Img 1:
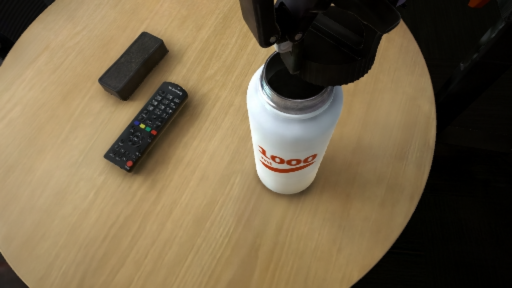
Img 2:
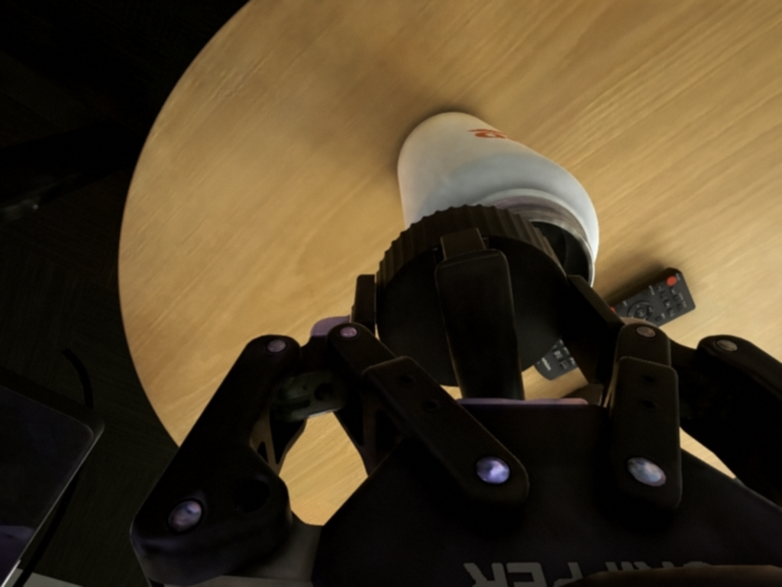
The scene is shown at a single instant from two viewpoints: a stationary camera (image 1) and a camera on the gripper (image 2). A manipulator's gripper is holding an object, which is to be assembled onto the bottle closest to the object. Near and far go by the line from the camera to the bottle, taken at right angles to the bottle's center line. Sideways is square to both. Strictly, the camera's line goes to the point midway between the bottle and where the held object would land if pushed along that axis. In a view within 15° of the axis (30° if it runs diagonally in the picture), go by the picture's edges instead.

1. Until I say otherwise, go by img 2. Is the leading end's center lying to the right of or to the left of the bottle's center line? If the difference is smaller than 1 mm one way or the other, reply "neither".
Left

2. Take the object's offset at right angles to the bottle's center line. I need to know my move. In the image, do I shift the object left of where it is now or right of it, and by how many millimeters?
Right of it, 21.3 mm

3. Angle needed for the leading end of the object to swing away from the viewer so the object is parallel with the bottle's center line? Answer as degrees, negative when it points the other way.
8.1

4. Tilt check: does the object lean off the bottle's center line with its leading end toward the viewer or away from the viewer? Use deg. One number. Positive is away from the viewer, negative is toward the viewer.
-8.1

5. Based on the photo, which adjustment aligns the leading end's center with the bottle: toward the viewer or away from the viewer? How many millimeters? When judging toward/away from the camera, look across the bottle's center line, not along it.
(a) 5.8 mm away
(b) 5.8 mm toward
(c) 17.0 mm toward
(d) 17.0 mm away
d

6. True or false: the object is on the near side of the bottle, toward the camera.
True

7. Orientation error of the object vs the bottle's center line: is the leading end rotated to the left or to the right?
Right

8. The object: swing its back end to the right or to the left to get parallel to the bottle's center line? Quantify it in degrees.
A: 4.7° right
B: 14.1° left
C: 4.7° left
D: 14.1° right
A
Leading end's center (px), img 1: [330, 54]
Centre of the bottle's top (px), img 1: [297, 71]
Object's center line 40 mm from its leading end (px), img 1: [334, 10]
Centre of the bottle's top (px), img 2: [524, 283]
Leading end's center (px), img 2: [464, 286]
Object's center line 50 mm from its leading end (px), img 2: [489, 384]
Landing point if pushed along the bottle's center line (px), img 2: [459, 274]
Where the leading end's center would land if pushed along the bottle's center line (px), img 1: [328, 63]
